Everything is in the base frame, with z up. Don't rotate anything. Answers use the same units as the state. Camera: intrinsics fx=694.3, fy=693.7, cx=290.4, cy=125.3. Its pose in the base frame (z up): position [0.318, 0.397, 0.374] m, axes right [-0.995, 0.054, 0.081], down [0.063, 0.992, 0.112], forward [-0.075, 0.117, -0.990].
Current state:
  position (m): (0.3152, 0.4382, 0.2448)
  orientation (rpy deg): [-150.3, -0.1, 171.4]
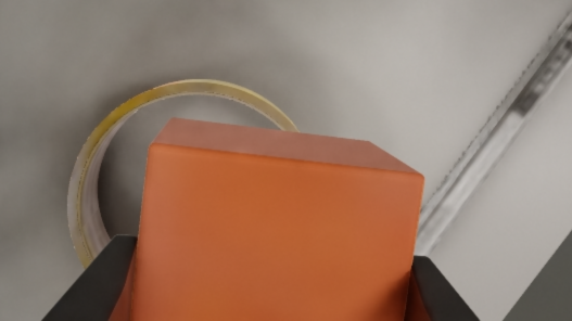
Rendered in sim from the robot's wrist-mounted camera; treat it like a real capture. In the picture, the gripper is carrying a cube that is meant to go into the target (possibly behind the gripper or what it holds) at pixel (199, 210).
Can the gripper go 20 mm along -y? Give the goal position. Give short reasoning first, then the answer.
Now at (0.3152, 0.4382, 0.2448)
Move by (0.0000, -0.0200, 0.0000)
x: 0.3152 + 0.0000 = 0.3152
y: 0.4382 - 0.0200 = 0.4182
z: 0.2448 + 0.0000 = 0.2448
=> (0.3152, 0.4182, 0.2448)

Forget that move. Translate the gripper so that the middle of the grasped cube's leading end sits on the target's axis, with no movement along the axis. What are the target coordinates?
(0.3335, 0.4468, 0.2448)
